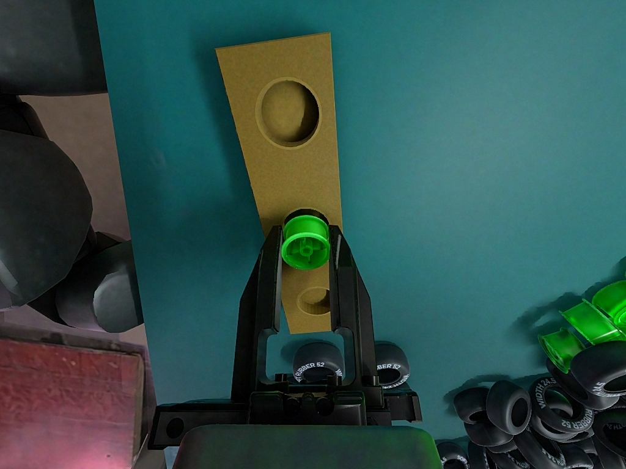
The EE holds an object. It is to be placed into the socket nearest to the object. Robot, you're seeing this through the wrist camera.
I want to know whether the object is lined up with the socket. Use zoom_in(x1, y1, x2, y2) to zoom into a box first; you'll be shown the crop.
zoom_in(260, 190, 360, 290)
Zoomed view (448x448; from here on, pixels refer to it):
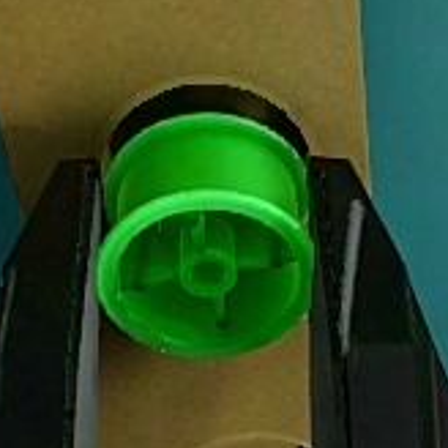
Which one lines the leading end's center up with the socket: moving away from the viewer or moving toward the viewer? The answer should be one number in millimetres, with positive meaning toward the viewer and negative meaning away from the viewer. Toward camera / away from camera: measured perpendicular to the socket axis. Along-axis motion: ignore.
1.9
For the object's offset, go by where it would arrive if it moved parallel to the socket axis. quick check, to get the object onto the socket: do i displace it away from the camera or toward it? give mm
toward the camera, 1.9 mm
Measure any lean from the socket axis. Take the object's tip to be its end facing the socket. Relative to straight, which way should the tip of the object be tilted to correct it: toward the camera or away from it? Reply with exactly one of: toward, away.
away
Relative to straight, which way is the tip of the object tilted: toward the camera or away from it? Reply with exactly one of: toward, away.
toward
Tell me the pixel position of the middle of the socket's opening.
(207, 178)
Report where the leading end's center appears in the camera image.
(207, 196)
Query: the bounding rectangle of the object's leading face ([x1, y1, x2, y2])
[104, 111, 310, 272]
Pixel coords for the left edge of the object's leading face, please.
(103, 195)
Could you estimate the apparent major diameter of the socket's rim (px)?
212 px
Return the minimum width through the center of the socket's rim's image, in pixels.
179 px
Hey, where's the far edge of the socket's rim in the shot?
(205, 263)
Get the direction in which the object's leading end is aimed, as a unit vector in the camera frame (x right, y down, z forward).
[-0.02, -0.62, 0.78]
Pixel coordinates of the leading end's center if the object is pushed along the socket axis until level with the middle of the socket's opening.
(207, 190)
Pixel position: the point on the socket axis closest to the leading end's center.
(207, 184)
